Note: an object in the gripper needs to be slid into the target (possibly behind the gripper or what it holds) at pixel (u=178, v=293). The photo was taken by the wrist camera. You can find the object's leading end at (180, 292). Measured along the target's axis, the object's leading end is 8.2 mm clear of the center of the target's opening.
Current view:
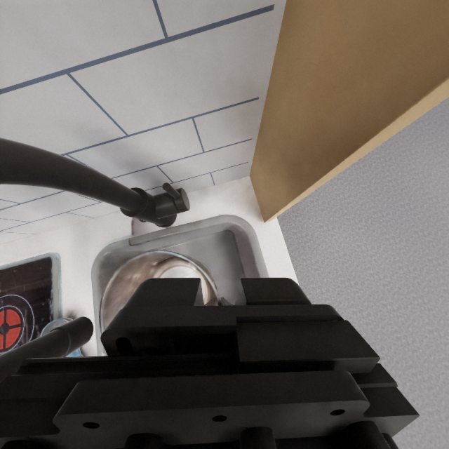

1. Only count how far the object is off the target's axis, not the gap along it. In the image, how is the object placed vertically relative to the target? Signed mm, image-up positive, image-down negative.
+4.3 mm
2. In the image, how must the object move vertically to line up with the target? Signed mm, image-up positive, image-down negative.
-4.3 mm
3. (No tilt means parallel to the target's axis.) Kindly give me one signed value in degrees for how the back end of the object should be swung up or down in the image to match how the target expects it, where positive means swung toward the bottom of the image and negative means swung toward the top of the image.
-5°
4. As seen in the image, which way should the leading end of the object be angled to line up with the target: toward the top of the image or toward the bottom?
bottom
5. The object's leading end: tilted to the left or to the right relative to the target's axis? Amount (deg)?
right, 1°
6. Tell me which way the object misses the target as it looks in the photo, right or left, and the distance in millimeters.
Right, 5.9 millimeters
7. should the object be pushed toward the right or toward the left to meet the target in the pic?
toward the left
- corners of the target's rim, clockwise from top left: (95, 253), (243, 214), (279, 341), (105, 381)
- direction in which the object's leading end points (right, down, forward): [0.09, 0.08, 0.99]
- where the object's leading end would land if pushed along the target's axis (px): (182, 290)
